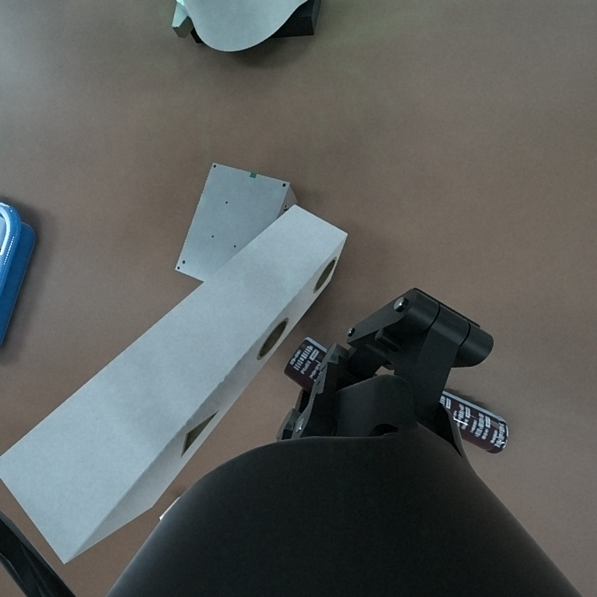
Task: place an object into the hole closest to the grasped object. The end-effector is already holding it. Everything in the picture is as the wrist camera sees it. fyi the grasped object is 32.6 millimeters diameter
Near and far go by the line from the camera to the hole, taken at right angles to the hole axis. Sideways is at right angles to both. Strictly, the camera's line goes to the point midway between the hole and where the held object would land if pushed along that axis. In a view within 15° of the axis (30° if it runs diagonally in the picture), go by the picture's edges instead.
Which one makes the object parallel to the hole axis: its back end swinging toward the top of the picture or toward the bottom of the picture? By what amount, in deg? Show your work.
Leading end at (295, 354)
20 mm back along its center line: (317, 370)
If it were straight, that would be at (317, 370)
The difference has a component of 0.2 px toward the top of the picture
At about 1.39 px/mm, that's 0.2 / 1.39 = 0.1 mm
Its back end leans asin(0.1 / 20) = 0° that way
Answer: 0°
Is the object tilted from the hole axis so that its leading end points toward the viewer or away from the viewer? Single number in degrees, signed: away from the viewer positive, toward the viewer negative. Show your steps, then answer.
If it were straight, the object would be seen about 85° from end-on
It's seen about 84° from end-on
Its back end leans 85 - 84 = 1° toward the viewer, so its leading end points away from the viewer
Answer: 1
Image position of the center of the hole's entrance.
(273, 338)
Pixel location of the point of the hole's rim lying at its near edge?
(269, 335)
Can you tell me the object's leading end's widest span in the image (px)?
44 px
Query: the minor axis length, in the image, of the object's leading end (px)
5 px
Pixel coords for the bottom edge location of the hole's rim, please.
(260, 356)
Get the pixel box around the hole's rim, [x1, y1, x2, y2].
[259, 320, 286, 356]
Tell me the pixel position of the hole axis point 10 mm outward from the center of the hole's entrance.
(283, 346)
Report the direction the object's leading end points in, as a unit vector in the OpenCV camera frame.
[-0.82, -0.53, 0.23]
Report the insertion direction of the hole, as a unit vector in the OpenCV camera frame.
[-0.81, -0.54, 0.22]
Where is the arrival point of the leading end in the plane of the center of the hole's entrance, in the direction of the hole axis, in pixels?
(273, 338)
